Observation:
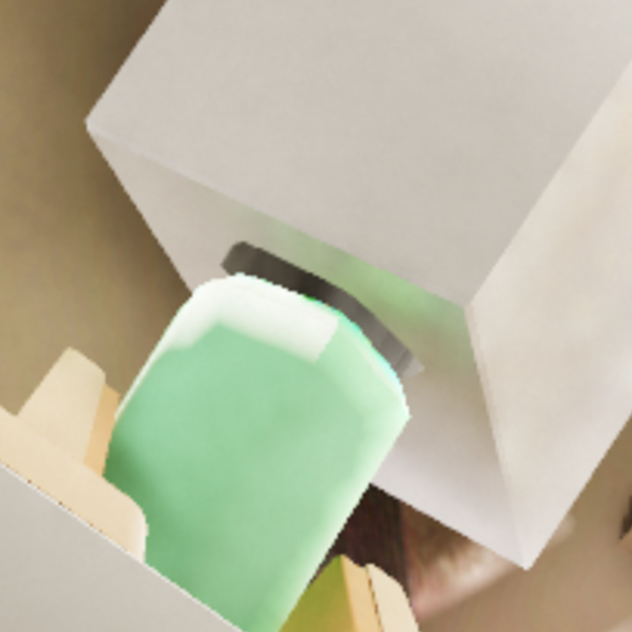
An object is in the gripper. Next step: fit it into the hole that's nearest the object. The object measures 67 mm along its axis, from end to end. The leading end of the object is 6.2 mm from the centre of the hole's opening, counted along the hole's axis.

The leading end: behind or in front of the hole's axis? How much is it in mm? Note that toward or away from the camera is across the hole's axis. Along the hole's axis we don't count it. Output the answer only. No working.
In front, 14 mm
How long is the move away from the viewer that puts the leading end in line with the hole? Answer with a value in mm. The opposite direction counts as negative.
14
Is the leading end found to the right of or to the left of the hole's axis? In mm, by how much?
0 mm
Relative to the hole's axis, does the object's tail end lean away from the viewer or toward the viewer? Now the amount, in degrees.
Toward, 11°
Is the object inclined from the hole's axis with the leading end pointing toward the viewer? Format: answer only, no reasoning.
No
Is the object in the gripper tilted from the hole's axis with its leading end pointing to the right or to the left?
Left
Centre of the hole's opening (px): (317, 314)
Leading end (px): (306, 337)
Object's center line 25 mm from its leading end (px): (170, 556)
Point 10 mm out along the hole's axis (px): (265, 393)
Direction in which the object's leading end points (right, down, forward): [0.53, -0.82, 0.23]
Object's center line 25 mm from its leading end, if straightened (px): (159, 558)
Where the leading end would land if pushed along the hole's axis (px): (343, 283)
